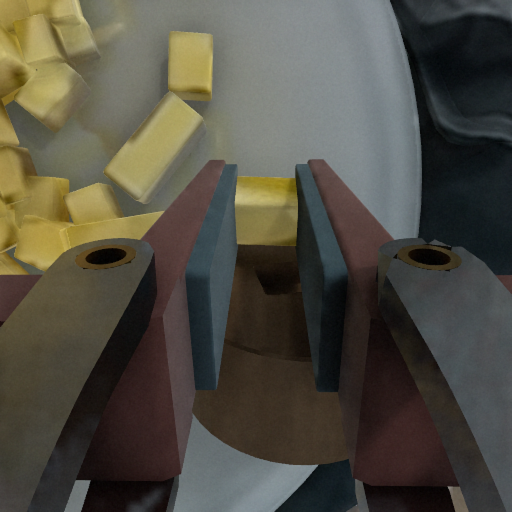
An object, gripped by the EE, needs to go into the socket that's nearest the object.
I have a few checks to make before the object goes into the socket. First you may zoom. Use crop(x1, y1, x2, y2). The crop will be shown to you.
crop(140, 70, 420, 350)
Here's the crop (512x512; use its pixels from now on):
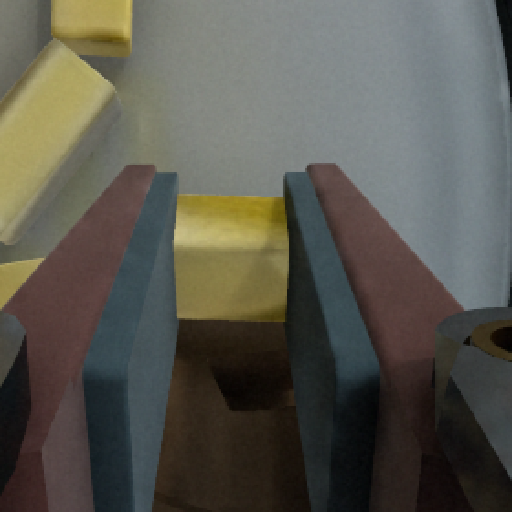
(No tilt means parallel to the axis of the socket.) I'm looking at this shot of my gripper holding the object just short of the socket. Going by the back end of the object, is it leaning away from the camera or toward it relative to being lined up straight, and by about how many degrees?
Toward the camera, 11.7°
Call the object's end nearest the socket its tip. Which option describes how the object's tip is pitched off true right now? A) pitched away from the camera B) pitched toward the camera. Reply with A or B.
A
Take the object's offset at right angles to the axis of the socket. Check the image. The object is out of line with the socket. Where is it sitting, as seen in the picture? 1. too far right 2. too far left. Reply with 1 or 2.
2
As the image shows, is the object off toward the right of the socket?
No
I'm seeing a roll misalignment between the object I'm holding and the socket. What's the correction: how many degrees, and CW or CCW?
14.7° CCW
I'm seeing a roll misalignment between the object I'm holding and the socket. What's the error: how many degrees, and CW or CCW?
14.7° CW
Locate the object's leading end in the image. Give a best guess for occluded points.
(223, 293)
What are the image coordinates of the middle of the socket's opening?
(292, 375)
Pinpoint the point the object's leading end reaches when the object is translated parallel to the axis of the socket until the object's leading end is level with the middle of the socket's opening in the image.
(221, 355)
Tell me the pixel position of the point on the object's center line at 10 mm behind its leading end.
(225, 231)
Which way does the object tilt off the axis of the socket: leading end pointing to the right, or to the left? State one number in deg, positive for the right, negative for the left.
-1.2
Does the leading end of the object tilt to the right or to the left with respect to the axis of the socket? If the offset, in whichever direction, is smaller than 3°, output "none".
none
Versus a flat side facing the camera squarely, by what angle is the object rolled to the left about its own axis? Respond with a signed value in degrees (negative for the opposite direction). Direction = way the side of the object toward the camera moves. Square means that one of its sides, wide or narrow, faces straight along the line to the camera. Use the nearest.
-1.1
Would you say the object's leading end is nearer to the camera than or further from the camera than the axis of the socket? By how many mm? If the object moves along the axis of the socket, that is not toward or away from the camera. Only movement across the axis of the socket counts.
further, 4.7 mm
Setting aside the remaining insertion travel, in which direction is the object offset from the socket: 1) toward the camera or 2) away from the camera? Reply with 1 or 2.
2
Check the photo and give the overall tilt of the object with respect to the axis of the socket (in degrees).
11.8°
